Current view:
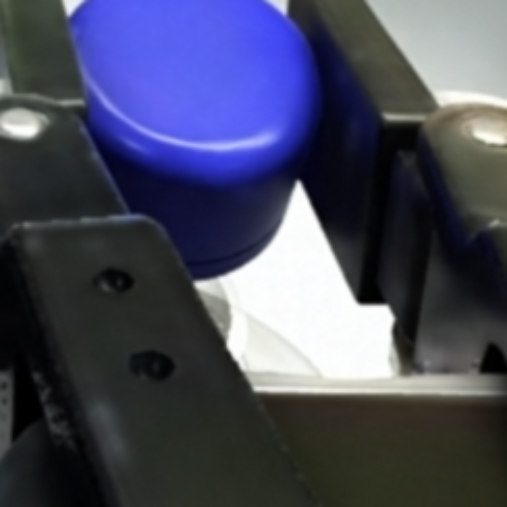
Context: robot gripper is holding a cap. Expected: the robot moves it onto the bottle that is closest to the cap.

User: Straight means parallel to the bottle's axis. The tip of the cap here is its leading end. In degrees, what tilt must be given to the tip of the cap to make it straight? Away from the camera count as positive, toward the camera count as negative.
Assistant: +4°
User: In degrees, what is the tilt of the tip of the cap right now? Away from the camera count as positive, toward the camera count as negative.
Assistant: -4°
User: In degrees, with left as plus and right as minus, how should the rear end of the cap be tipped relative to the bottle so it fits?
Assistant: +5°
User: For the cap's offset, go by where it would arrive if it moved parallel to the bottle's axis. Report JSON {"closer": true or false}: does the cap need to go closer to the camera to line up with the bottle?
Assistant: {"closer": true}
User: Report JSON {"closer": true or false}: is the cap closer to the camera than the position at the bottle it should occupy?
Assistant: {"closer": false}
